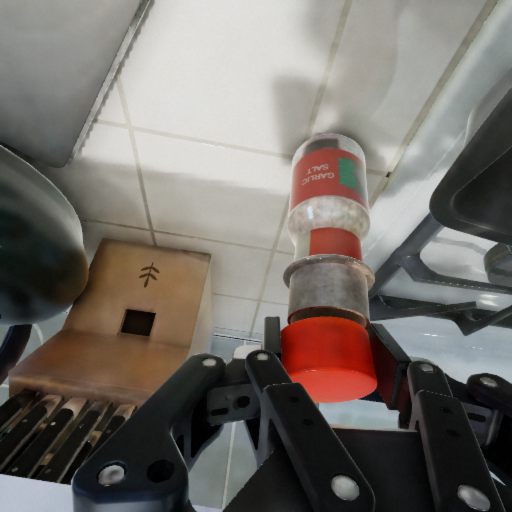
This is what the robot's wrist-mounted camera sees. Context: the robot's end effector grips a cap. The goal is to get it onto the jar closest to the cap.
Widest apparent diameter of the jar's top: 83 px
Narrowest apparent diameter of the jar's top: 31 px

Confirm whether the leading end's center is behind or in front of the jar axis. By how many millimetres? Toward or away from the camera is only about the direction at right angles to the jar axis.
Behind, 7.7 mm

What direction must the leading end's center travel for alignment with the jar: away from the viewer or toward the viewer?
Toward
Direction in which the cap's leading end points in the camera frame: [0.04, -0.77, 0.64]
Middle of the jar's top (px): (327, 323)

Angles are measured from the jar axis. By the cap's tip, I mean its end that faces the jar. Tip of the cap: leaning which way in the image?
Left

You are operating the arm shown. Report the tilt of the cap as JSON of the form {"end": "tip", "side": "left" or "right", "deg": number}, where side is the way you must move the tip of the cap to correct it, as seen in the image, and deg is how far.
{"end": "tip", "side": "right", "deg": 5}

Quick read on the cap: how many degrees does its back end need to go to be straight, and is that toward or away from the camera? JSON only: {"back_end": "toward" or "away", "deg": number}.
{"back_end": "away", "deg": 6}

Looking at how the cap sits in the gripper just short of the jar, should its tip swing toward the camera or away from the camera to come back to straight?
Its tip should swing 6° toward the camera.
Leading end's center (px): (322, 338)
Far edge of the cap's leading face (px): (322, 357)
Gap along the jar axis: 4.7 mm
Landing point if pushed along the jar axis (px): (322, 329)
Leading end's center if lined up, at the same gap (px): (327, 333)
